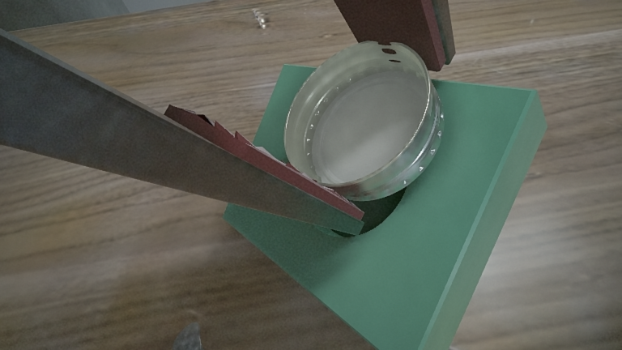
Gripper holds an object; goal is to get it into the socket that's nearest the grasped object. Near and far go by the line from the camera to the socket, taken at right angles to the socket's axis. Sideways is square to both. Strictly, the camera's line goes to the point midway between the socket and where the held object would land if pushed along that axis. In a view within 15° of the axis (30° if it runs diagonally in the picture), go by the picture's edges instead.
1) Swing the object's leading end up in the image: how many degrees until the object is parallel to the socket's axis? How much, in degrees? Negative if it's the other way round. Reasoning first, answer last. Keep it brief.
Leading end at (371, 134)
10 mm back along its center line: (353, 116)
If it were straight, that would be at (350, 121)
The difference has a component of 5.5 px up in the image
At about 4.14 px/mm, that's 5.5 / 4.14 = 1.3 mm
Its tail end leans asin(1.3 / 10) = 7° that way, so its leading end points down in the image
=> 7

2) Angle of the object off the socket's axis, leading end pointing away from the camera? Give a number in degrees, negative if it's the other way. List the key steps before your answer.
Leading end at (371, 134)
10 mm back along its center line: (353, 116)
If it were straight, that would be at (350, 121)
The difference has a component of 0.2 px towards the camera
At about 3.07 px/mm, that's 0.2 / 3.07 = 0.1 mm
Its tail end leans asin(0.1 / 10) = 1° that way, so its leading end points away from the camera
=> 1

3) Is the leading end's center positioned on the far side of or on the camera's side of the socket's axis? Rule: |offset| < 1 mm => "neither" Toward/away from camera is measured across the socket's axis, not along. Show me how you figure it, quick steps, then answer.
Leading end at (371, 134), socket at (345, 168)
Gap along the axis ≈ 5.1 mm
Pushed straight in, it lands at (380, 140)
Its miss has a component of 16.7 px towards the camera
Scale that way ≈ 2.79 px/mm
Offset = 16.7 / 2.79 = 6.0 mm
=> camera's side
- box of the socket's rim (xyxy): [295, 103, 411, 237]
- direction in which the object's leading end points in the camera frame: [0.57, 0.34, 0.74]
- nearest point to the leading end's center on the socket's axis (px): (336, 163)
